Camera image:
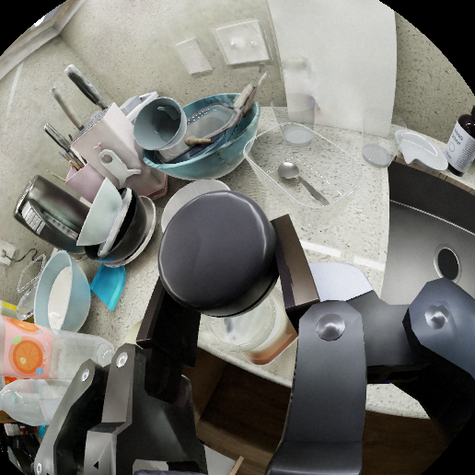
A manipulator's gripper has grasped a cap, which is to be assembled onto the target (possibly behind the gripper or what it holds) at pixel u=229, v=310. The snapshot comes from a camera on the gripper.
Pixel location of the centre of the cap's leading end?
[225, 259]

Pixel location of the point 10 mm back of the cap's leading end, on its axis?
[212, 249]

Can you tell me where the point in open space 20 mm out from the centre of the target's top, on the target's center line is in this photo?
[211, 303]

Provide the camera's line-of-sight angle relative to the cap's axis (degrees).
32

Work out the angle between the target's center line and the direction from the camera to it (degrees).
19

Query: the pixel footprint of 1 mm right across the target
2.2

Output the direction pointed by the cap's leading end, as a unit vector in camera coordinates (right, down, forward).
[0.42, 0.35, 0.83]

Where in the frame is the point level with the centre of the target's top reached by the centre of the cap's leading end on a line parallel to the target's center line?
[241, 276]

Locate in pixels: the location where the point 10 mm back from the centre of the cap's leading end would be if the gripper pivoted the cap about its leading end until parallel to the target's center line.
[215, 248]

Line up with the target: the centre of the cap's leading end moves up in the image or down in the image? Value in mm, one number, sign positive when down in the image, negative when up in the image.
14.9

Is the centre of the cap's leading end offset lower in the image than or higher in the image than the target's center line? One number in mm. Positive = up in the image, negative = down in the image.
14.9

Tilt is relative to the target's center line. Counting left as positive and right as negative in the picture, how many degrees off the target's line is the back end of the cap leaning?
6°

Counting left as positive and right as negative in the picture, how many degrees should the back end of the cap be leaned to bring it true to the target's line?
-6°
